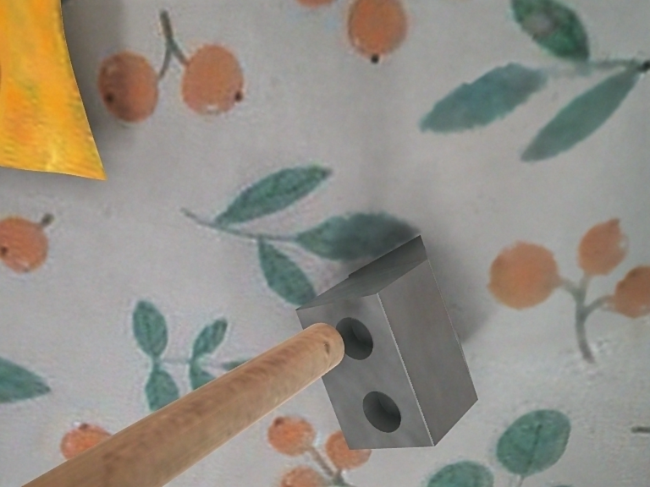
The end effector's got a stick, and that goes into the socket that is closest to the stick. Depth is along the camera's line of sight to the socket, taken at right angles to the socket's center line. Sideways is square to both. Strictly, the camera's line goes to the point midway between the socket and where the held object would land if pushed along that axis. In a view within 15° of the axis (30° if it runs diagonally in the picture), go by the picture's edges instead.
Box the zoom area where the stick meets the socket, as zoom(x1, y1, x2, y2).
zoom(220, 270, 430, 480)
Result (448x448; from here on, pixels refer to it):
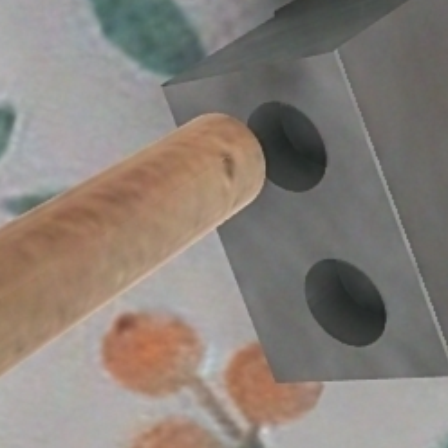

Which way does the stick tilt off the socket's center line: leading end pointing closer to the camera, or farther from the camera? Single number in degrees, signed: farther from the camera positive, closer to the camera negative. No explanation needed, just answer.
13

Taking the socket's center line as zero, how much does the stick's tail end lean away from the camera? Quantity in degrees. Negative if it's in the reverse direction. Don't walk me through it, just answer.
-13

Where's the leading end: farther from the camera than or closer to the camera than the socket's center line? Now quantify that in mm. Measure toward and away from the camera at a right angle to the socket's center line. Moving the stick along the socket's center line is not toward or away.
Closer, 4.5 mm

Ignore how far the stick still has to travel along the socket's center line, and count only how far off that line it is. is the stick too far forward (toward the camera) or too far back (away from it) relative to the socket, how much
too far forward, 4.5 mm

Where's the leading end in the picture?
(223, 159)

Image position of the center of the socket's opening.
(285, 146)

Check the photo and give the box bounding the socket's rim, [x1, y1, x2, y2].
[245, 101, 326, 191]

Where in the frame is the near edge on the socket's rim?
(315, 125)

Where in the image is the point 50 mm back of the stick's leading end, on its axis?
(43, 275)

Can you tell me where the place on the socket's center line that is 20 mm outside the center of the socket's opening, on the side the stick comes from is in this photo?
(213, 199)

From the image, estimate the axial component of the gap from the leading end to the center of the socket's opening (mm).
17.8 mm

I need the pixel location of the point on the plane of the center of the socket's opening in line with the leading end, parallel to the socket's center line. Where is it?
(288, 114)

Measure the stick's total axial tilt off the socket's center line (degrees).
13°

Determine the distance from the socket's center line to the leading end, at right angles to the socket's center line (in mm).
6.0 mm
